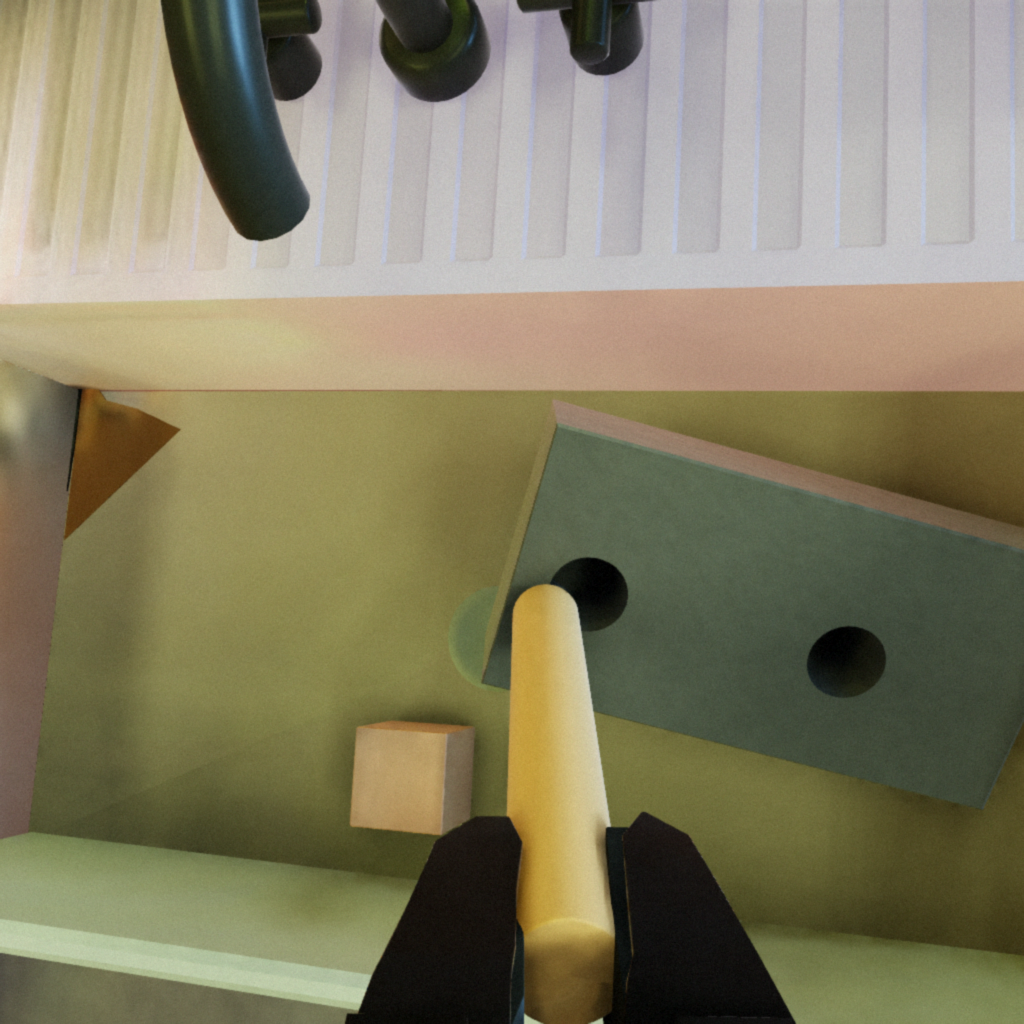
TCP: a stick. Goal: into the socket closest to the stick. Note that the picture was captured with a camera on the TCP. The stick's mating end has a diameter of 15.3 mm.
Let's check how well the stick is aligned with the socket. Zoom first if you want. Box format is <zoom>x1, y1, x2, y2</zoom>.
<zoom>440, 500, 720, 780</zoom>
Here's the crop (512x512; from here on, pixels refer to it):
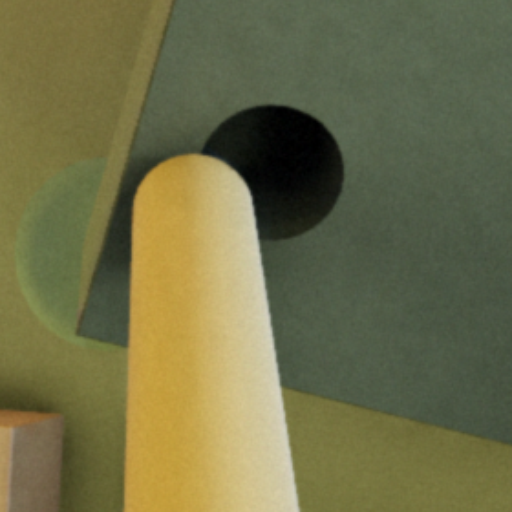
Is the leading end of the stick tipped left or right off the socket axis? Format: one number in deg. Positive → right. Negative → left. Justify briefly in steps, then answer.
Leading end at (192, 209)
50 mm back along its center line: (209, 390)
If it were straight, that would be at (204, 400)
The difference has a component of 6.0 px right
At about 10.13 px/mm, that's 6.0 / 10.13 = 0.6 mm
Its back end leans asin(0.6 / 50) = 1° that way, so its leading end points left
So: -1
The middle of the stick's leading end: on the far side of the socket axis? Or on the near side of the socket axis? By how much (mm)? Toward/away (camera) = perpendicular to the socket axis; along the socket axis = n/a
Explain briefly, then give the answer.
Leading end at (192, 209), socket at (270, 173)
Gap along the axis ≈ 2.3 mm
Pushed straight in, it lands at (192, 202)
Its miss has a component of 20.3 px to the far side
Scale that way ≈ 7.42 px/mm
Offset = 20.3 / 7.42 = 2.7 mm
So: 2.7 mm to the far side
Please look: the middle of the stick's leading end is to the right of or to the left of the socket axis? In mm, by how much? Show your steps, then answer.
Leading end at (192, 209), socket at (270, 173)
Gap along the axis ≈ 2.3 mm
Pushed straight in, it lands at (192, 202)
Its miss has a component of 81.4 px left
Scale that way ≈ 7.94 px/mm
Offset = 81.4 / 7.94 = 10.3 mm
So: 10.3 mm left
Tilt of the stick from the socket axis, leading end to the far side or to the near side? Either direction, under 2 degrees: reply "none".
none
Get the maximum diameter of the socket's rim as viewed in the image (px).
146
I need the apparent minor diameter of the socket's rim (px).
134
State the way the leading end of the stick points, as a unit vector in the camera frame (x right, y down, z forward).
[0.00, -0.26, 0.97]
